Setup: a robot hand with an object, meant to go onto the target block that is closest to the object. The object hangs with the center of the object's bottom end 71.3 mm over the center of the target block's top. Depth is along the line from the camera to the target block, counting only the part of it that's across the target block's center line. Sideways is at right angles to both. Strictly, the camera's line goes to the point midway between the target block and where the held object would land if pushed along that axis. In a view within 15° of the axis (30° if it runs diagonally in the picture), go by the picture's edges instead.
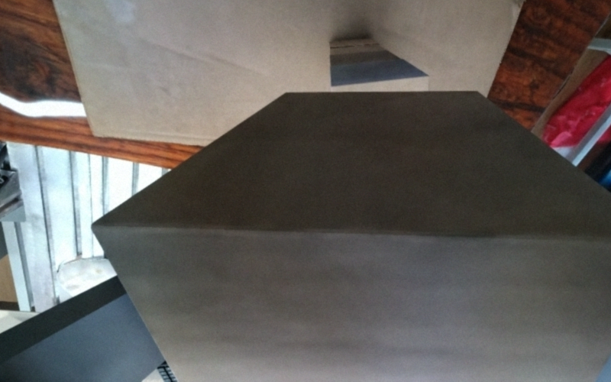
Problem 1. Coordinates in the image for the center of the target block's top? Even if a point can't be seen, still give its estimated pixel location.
(383, 128)

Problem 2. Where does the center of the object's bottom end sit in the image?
(379, 175)

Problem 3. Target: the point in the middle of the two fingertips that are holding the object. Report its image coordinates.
(375, 242)

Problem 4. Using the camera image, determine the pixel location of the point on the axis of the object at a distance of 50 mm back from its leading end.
(372, 327)

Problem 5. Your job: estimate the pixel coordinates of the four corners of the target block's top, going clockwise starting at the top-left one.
(329, 86), (430, 75), (427, 163), (341, 175)

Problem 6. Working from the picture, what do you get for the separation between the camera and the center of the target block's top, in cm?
16.4 cm

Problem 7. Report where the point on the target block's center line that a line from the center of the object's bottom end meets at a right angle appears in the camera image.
(419, 203)

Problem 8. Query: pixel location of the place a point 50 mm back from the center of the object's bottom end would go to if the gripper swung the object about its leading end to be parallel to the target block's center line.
(429, 331)

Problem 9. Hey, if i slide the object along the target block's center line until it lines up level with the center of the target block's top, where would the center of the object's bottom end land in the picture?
(357, 108)

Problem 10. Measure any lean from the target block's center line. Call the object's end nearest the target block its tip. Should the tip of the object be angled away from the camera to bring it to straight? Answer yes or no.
no

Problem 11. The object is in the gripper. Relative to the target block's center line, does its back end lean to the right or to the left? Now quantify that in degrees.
left, 10 deg

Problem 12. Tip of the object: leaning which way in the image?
Right

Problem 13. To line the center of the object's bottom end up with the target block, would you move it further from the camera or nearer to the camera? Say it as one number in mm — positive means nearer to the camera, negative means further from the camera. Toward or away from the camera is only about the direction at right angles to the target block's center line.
-18.9

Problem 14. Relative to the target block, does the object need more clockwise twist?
No.

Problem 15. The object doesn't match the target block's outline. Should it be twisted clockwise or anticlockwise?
anticlockwise
